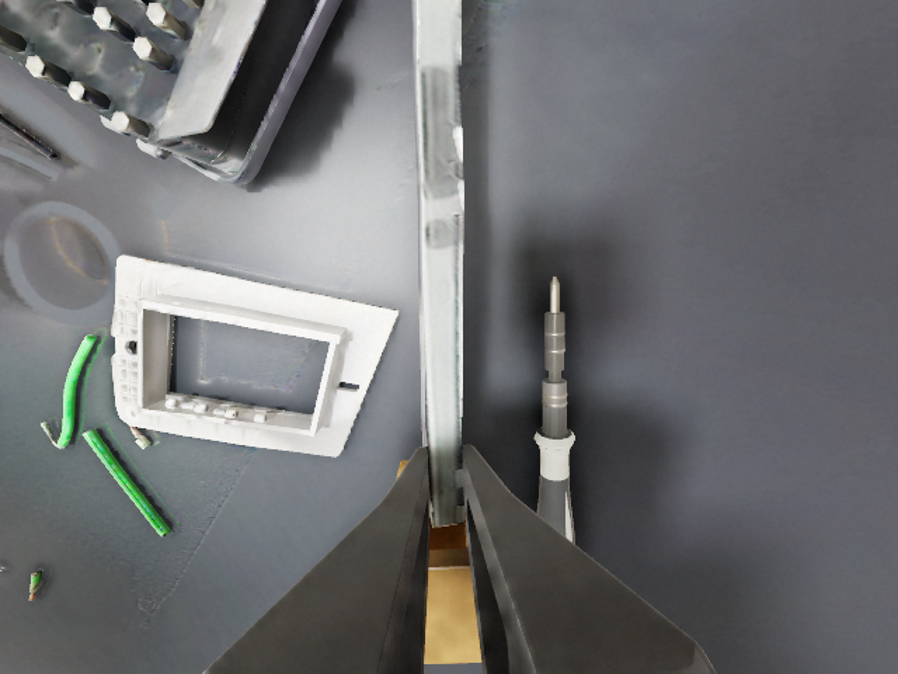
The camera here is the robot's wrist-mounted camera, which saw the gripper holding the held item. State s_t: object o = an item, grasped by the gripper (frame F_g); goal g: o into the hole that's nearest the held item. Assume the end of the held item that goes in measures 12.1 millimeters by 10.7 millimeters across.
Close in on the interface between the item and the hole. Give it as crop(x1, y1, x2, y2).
crop(340, 390, 550, 600)
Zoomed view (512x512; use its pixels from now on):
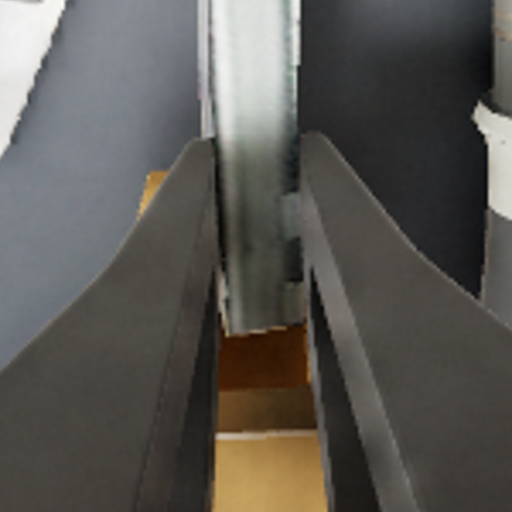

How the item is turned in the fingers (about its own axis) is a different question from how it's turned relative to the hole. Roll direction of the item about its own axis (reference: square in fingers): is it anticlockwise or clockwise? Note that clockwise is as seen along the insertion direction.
Anticlockwise
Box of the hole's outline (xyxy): [206, 309, 309, 391]

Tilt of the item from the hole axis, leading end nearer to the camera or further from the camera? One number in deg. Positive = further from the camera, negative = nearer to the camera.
0
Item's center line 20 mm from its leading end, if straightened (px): (250, 166)
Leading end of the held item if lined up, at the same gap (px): (257, 327)
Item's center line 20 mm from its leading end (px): (253, 165)
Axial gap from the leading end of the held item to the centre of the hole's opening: 2.9 mm

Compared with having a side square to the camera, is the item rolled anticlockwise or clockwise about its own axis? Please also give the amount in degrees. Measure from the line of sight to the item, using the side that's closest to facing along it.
10° anticlockwise
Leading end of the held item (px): (256, 305)
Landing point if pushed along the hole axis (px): (257, 324)
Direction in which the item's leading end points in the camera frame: [0.02, 0.98, 0.20]
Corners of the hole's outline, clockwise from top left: (212, 312), (305, 309), (309, 387), (206, 391)

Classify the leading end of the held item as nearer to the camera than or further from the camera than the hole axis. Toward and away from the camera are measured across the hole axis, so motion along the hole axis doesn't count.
Further

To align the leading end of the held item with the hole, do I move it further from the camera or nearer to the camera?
Nearer
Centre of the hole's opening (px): (258, 348)

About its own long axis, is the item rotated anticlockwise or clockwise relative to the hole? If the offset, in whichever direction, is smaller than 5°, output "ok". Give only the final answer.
Anticlockwise
